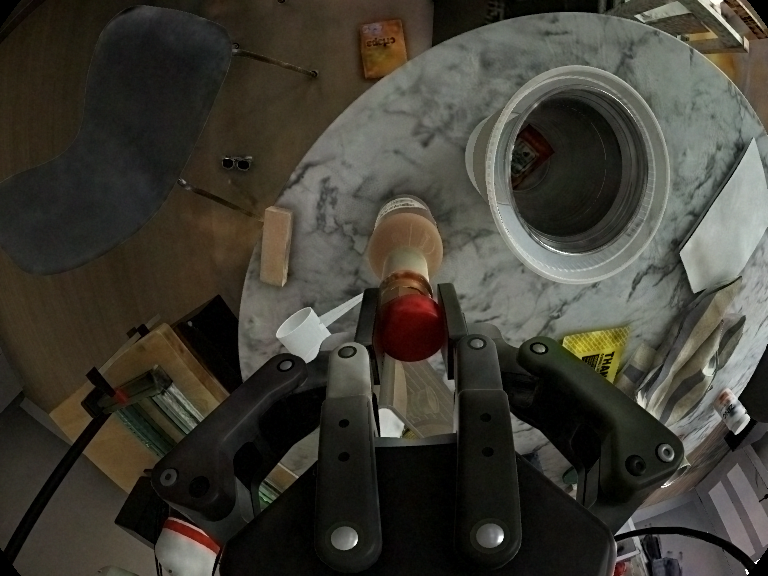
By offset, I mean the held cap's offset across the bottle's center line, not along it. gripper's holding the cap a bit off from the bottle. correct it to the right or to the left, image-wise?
to the left
